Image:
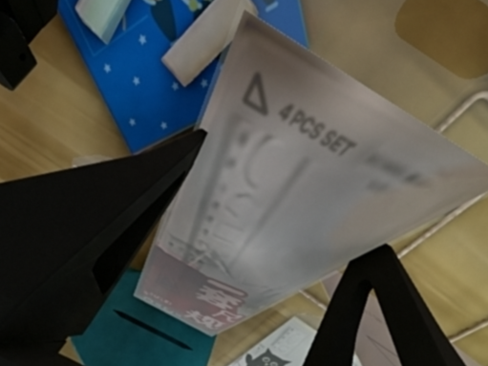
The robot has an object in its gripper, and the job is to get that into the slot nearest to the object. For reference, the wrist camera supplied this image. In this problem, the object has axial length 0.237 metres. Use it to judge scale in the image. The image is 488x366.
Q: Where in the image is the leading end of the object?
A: (172, 316)
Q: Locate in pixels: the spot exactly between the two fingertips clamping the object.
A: (288, 198)
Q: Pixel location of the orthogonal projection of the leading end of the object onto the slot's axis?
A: (155, 327)
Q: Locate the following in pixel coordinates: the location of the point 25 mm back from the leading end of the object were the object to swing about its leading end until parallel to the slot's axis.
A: (180, 307)
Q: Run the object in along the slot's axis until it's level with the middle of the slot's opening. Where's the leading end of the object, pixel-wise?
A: (170, 319)
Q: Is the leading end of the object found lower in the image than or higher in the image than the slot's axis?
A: Higher
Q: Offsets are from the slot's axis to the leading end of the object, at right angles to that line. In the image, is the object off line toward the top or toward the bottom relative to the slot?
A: Toward the top
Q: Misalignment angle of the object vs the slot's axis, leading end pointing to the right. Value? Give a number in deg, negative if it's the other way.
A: 1
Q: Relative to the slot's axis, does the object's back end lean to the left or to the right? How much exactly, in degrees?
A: Left, 1 degree
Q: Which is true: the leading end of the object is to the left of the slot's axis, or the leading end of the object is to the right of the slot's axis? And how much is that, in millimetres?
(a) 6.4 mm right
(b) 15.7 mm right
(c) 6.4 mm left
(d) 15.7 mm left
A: b
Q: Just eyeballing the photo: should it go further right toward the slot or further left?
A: It should go further left.
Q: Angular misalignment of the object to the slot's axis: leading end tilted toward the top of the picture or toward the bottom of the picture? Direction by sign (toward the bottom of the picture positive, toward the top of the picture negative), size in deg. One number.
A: -3
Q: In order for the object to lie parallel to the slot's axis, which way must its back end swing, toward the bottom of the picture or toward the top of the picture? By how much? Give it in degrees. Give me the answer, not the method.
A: Up, 3 degrees
